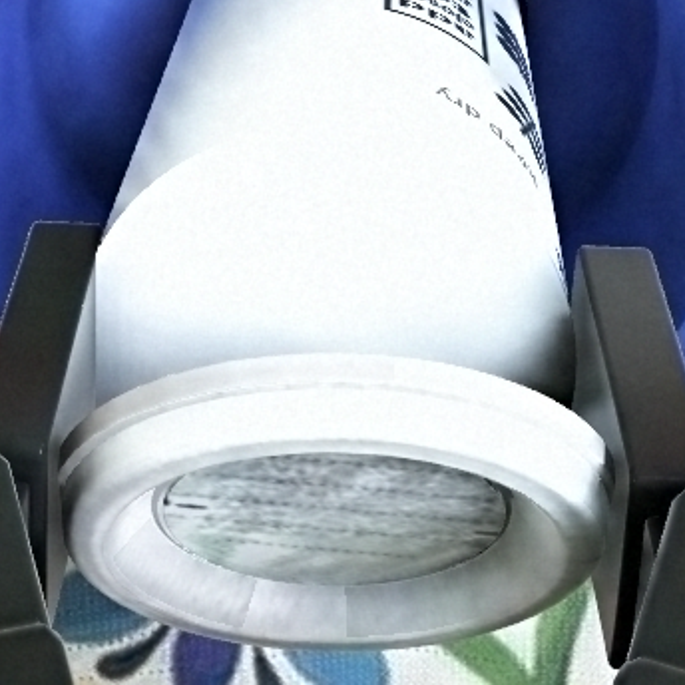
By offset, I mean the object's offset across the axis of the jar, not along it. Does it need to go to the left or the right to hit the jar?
left

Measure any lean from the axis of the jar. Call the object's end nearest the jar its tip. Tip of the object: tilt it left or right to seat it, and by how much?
Right by 5°

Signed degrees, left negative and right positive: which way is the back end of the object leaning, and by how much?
+5°

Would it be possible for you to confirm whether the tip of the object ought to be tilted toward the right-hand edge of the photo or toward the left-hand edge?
It ought to be tilted toward the right-hand edge.

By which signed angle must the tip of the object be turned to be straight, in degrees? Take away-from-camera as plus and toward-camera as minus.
+32°

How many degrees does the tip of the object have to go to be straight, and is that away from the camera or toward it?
32°, away from the camera

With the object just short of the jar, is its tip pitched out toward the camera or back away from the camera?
Out toward the camera

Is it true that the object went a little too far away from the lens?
Yes

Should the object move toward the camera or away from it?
toward
